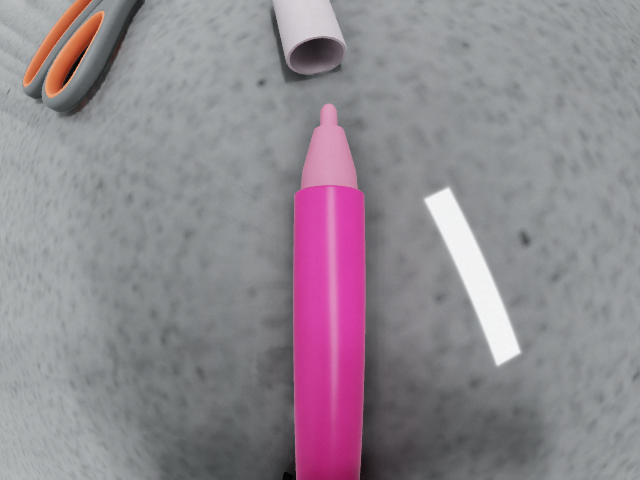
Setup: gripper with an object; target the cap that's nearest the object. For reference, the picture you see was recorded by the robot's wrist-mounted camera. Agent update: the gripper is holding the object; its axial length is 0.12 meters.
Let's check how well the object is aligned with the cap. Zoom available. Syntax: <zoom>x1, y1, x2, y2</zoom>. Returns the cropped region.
<zoom>220, 0, 430, 210</zoom>
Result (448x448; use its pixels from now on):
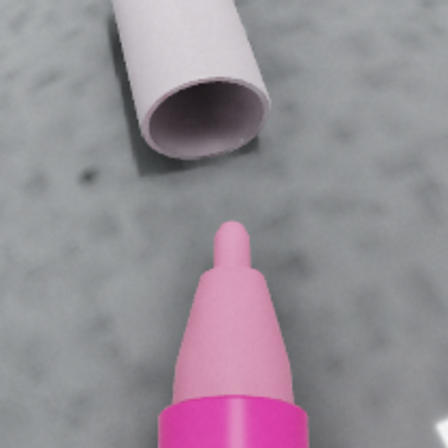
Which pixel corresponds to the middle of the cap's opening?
(206, 120)
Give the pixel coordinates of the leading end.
(231, 226)
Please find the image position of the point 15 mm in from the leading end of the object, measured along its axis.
(232, 346)
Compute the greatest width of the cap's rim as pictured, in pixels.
117
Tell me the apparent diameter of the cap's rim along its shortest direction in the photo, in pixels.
71
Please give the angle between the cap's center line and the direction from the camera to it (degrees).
50.3
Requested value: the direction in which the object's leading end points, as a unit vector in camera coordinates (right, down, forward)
[0.00, -0.99, 0.11]
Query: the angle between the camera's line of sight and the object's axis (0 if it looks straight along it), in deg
59.7
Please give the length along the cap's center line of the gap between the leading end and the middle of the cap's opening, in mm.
15.1
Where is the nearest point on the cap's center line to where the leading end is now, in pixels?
(233, 218)
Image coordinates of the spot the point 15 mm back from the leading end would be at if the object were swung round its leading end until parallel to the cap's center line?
(261, 343)
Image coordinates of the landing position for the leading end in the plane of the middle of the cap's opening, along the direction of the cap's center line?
(205, 130)
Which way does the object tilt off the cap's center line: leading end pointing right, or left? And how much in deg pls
12.0° right
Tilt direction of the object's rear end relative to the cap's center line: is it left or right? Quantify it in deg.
12.0° left
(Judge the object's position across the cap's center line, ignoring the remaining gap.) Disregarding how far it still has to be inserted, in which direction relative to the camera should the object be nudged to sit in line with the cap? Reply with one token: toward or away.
toward
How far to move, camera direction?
1.8 mm toward the camera.
